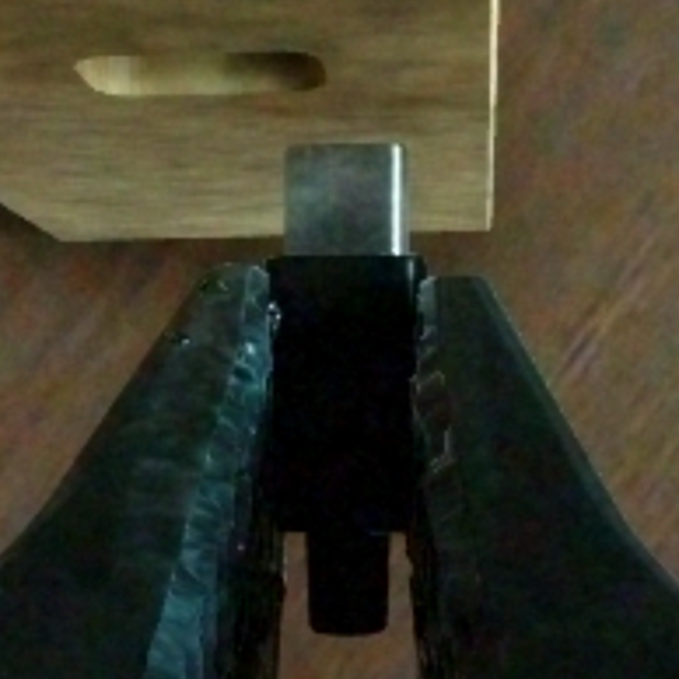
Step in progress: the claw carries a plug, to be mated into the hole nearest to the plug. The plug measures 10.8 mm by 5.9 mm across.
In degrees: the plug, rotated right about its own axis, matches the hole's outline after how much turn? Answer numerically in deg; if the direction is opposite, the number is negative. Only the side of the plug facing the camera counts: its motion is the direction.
3
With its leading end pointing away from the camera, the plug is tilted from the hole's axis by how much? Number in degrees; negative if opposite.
-4
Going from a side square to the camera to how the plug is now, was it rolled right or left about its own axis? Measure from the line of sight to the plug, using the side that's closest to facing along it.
Left
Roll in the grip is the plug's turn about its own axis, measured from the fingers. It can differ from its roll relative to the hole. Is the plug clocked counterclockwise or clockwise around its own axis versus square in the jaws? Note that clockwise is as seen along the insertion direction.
Counterclockwise
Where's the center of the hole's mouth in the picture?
(203, 74)
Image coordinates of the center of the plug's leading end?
(345, 145)
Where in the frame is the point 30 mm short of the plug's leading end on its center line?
(348, 607)
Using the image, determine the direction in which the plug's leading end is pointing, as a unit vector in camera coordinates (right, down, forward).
[-0.01, -0.99, 0.13]
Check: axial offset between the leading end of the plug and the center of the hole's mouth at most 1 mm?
No
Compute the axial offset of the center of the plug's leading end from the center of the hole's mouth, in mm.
4.3 mm
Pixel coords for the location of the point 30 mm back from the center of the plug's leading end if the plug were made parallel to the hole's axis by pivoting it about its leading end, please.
(352, 610)
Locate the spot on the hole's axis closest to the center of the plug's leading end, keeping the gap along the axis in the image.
(203, 139)
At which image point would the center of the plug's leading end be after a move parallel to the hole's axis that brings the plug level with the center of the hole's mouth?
(344, 81)
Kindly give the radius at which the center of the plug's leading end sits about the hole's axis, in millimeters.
9.6 mm
